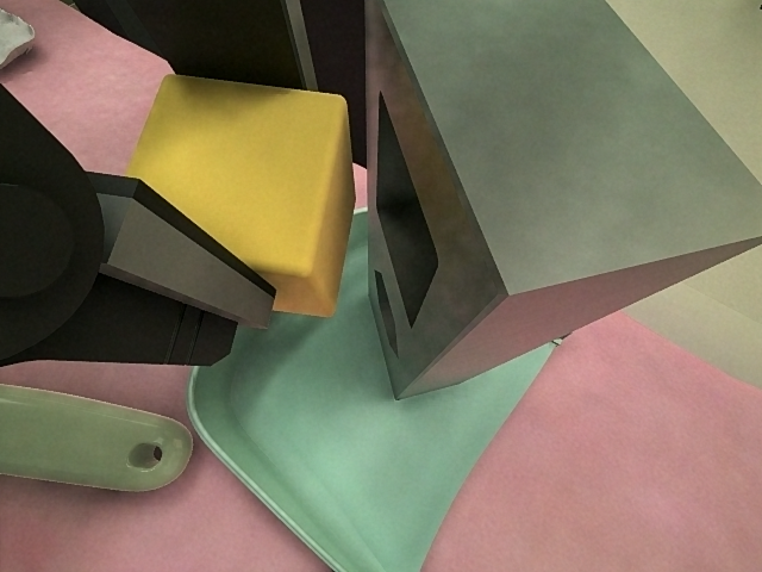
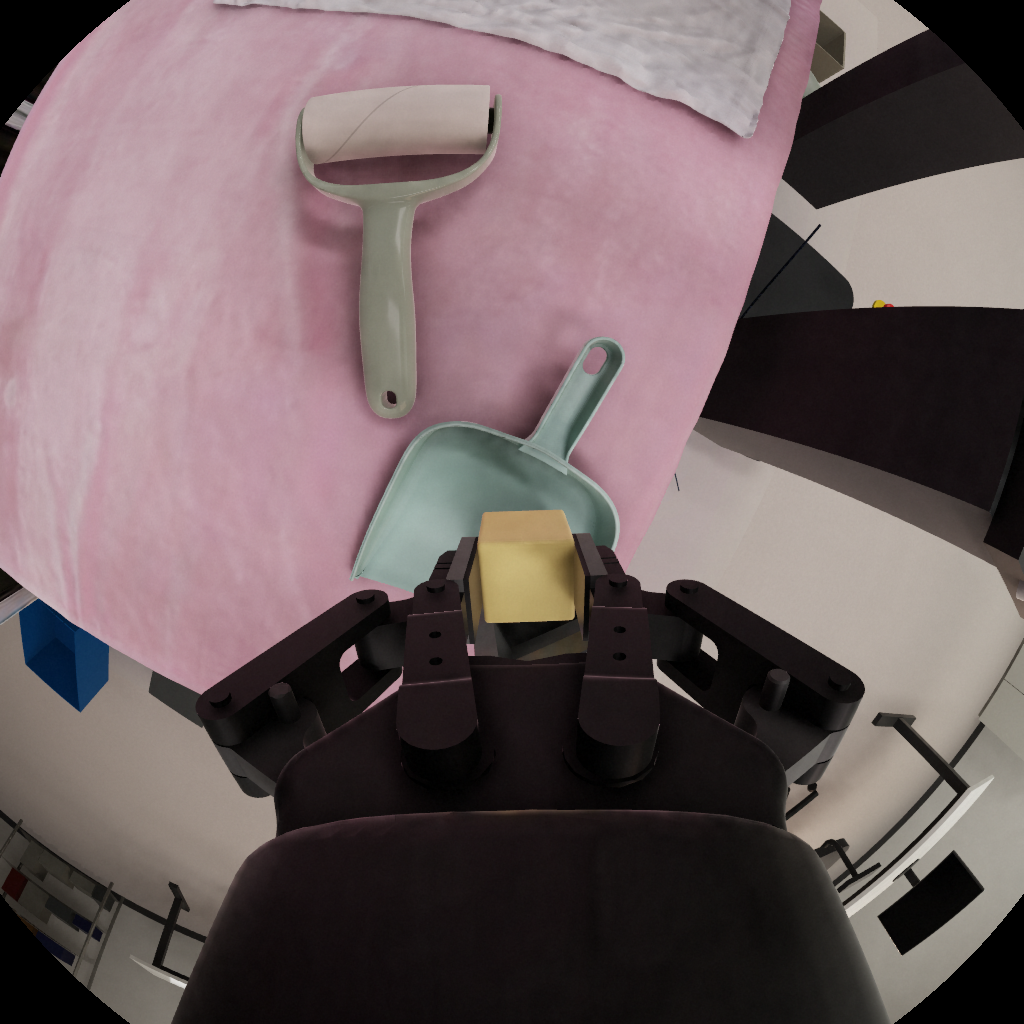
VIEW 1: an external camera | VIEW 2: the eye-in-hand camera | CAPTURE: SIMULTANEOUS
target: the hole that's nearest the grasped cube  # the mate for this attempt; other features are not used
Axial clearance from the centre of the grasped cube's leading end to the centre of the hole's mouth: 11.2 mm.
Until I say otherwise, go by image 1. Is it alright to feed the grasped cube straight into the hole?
No. Tilt the grasped cube's rear end 19.1° down in the image and 12.2° toward the camera, pivoting on its leading end. Turn it 6.6° counterclockwise, as seen from its rear end. Shift the grasped cube 2.4 mm down in the image. Then push it straight in.
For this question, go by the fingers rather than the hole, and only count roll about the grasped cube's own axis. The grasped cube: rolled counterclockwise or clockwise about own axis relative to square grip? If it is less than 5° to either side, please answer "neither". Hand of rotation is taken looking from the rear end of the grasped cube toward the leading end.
neither
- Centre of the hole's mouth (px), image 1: (397, 226)
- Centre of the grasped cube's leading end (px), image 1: (340, 225)
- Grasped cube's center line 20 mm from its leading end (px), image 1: (242, 210)
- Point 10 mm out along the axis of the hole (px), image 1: (349, 236)
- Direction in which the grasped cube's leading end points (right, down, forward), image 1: [0.99, 0.15, -0.02]
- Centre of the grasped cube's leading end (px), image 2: (528, 600)
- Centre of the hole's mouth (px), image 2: (534, 623)
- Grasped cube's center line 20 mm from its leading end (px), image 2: (526, 553)
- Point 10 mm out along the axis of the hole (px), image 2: (524, 604)
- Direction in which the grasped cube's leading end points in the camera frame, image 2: [0.05, 0.95, 0.32]
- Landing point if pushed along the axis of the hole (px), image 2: (539, 621)
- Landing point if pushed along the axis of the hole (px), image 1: (395, 214)
